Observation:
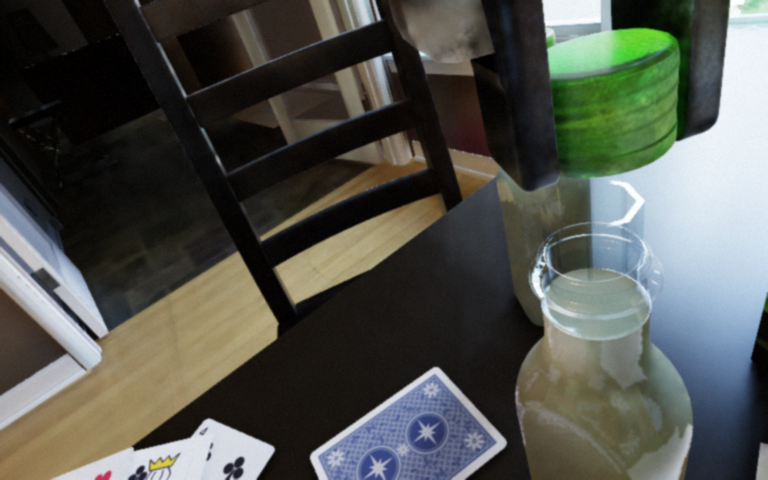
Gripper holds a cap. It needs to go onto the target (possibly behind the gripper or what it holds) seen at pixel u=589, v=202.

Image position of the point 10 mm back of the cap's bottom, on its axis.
(595, 95)
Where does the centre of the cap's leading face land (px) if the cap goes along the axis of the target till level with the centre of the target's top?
(598, 205)
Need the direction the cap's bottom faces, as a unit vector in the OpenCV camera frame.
[0.30, 0.78, 0.54]
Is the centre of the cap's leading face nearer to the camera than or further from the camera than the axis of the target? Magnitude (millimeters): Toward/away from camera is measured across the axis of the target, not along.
1 mm nearer
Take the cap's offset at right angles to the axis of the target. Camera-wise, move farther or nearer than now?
Farther
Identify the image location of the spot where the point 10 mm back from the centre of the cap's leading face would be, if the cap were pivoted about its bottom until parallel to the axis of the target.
(596, 94)
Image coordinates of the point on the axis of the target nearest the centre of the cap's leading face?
(587, 142)
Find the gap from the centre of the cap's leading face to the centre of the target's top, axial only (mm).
15
